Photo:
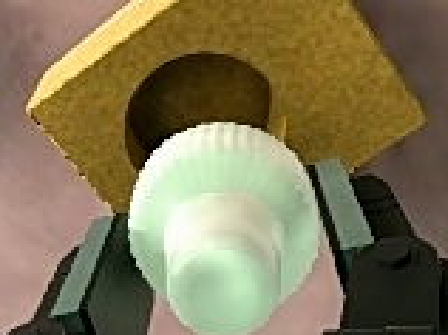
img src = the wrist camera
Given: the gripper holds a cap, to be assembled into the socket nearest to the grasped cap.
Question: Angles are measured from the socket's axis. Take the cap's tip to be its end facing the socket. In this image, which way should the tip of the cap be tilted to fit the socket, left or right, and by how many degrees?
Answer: Left, 6 degrees

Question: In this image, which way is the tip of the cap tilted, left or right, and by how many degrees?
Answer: Right, 6 degrees

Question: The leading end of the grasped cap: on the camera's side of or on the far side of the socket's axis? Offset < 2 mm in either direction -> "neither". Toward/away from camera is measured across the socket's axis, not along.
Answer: Far side

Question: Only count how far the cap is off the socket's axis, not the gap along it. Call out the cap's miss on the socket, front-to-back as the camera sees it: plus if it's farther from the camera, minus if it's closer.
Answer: +7.9 mm

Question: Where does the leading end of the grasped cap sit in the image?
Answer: (223, 205)

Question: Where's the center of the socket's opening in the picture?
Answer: (204, 131)

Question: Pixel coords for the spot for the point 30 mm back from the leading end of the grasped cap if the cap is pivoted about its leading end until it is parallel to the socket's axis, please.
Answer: (241, 283)

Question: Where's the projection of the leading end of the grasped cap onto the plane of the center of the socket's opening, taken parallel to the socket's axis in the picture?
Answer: (212, 158)
